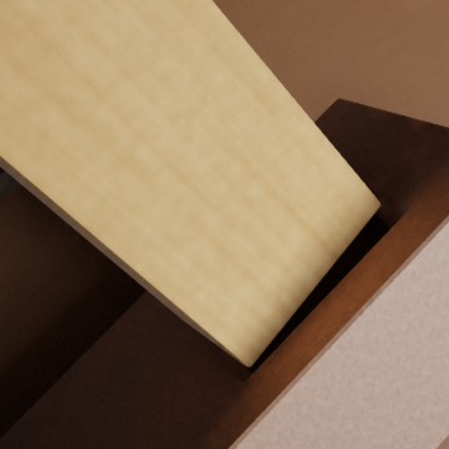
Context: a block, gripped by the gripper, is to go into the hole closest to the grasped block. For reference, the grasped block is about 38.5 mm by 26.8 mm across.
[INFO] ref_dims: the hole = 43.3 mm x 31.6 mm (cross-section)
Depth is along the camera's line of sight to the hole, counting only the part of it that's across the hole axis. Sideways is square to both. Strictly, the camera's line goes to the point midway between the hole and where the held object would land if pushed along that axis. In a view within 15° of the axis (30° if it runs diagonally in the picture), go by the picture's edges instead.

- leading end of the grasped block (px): (280, 265)
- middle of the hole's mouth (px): (297, 269)
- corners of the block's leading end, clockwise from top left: (305, 176), (383, 204), (250, 370), (184, 321)
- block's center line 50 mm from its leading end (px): (95, 80)
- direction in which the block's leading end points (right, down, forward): [0.53, 0.61, 0.59]
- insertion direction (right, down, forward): [0.60, 0.66, 0.46]
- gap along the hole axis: 3.4 mm
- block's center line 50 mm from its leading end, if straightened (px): (87, 71)
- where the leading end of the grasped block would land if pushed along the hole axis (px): (292, 276)

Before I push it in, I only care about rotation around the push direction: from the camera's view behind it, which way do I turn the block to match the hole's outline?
Clockwise

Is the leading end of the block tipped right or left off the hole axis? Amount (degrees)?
0°

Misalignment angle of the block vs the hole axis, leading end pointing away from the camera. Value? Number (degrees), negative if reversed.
9

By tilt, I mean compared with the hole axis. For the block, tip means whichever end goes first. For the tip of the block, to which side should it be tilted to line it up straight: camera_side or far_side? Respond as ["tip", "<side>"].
["tip", "camera_side"]

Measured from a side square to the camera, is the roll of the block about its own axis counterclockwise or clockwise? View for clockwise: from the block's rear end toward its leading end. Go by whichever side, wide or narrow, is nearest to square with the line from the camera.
counterclockwise

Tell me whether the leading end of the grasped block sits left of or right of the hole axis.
left

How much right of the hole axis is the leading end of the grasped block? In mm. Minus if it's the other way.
-1.7
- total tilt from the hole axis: 9°
